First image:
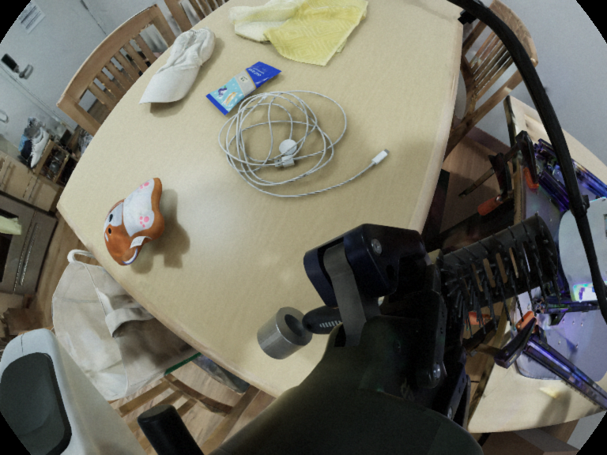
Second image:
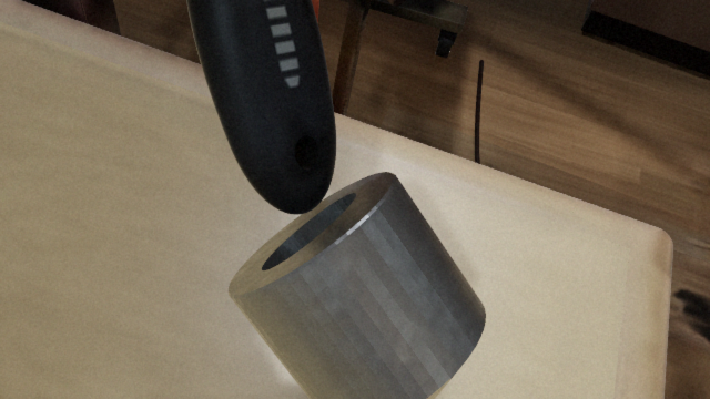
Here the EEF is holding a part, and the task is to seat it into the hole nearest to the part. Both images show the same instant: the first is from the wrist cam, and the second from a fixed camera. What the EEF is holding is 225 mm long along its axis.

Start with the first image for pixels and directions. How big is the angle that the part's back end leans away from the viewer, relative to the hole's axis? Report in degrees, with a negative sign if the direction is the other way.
-8
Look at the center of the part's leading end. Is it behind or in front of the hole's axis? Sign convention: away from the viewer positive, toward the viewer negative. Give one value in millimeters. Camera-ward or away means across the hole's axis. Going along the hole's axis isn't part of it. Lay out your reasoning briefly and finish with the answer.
The first image: leading end at (303, 324), hole at (295, 325)
The second image: leading end at (305, 212), hole at (310, 230)
Let g be the gap along the axis, d the offset away from the first image's camera, and s the offset downward in the first image
s ≈ 4.8 mm
In the first image it looks 7.0 mm out along the axis: 0.74 g + 0.67 d - 0.01 s = 7.0
In the second image it looks 4.0 mm out along the axis: 0.98 g + 0.19 d + 0.08 s = 4.0
Solving: g = 2.1 mm, d = 8.2 mm
So: 8.2
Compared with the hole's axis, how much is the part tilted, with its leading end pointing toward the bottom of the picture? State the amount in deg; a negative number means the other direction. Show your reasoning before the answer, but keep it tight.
Leading end at (303, 324)
50 mm back along its center line: (342, 316)
If it were straight, that would be at (336, 298)
The difference has a component of 18.2 px toward the bottom of the picture
At about 1.1 px/mm, that's 18.2 / 1.1 = 16.5 mm
Its back end leans asin(16.5 / 50) = 19° that way, so its leading end points toward the top of the picture
So: -19
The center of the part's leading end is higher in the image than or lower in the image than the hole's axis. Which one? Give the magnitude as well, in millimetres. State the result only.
lower, 4.8 mm
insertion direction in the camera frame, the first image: [-0.59, 0.69, 0.42]
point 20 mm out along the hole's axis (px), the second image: (257, 157)
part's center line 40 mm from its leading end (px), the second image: (261, 44)
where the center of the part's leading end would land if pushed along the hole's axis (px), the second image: (310, 220)
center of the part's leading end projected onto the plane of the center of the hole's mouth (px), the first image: (302, 325)
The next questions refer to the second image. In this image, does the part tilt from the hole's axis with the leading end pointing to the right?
no
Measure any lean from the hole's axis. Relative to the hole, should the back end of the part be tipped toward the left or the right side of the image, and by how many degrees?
Toward the left side, 21 degrees
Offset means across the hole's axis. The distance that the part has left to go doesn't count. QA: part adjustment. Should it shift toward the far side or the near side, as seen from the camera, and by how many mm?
Near side, 9.3 mm
